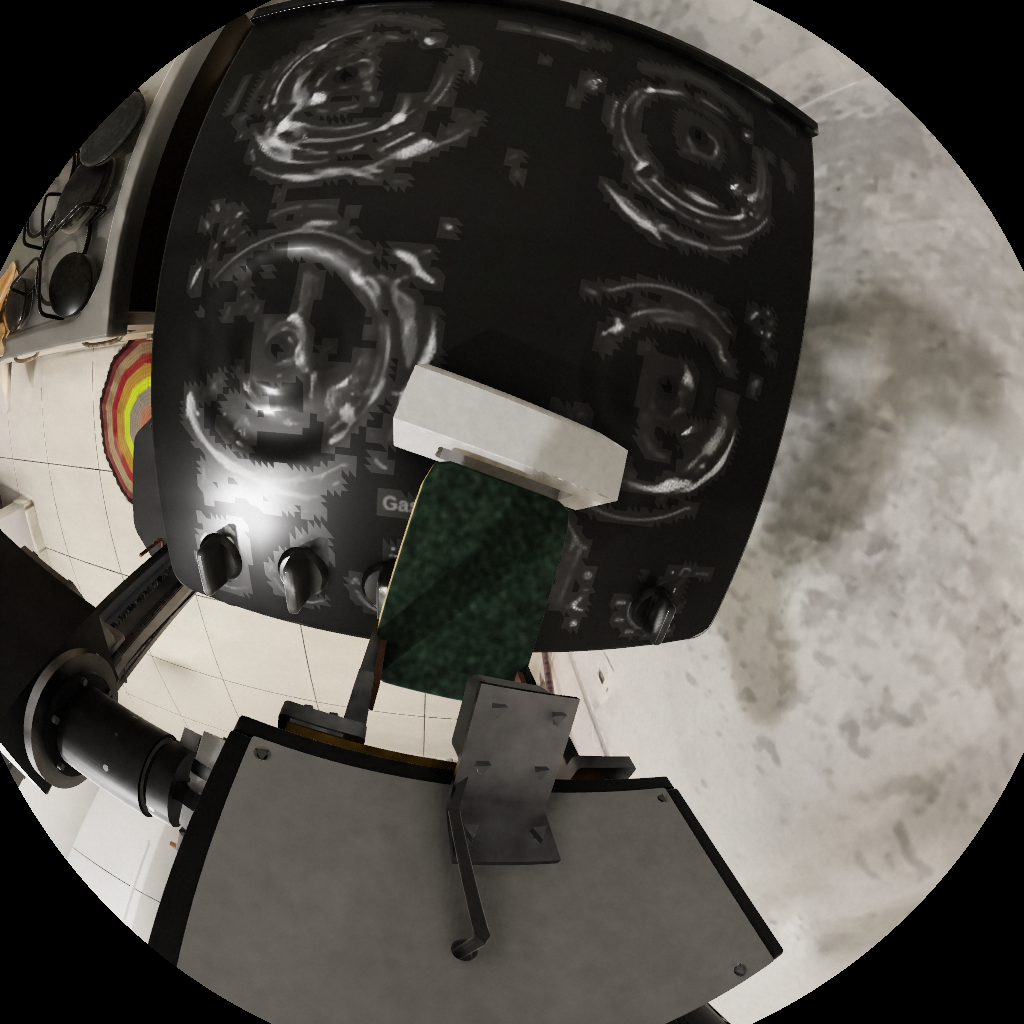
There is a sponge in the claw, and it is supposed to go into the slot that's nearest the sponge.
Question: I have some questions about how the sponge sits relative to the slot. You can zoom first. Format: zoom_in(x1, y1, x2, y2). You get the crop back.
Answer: zoom_in(310, 370, 710, 770)
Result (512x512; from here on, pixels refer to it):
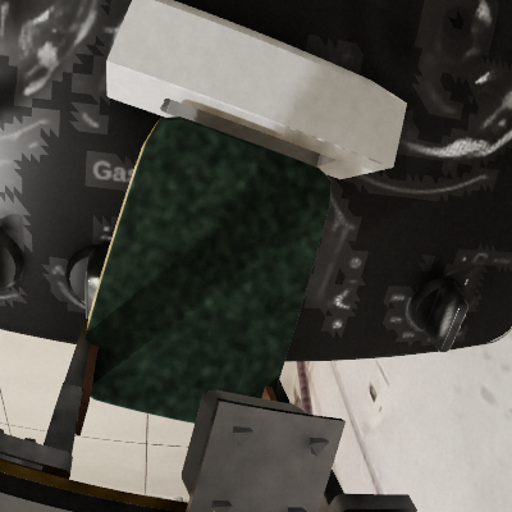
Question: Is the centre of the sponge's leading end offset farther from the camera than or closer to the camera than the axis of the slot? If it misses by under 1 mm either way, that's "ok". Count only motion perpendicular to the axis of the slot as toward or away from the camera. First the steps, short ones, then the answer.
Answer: Leading end at (245, 144), slot at (247, 134)
Gap along the axis ≈ 7.8 mm
Pushed straight in, it lands at (251, 126)
Its miss has a component of 9.2 px closer to the camera
Scale that way ≈ 0.65 px/mm
Offset = 9.2 / 0.65 = 14.2 mm
=> closer
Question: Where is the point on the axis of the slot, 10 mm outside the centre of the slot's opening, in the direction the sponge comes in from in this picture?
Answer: (240, 156)
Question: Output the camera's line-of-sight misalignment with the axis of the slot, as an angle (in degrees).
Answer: 75
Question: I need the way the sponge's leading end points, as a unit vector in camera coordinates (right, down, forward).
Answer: [0.28, -0.94, 0.17]
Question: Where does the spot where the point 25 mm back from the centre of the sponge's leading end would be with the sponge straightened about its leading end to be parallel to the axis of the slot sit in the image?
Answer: (227, 205)
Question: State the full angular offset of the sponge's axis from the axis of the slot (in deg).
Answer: 1
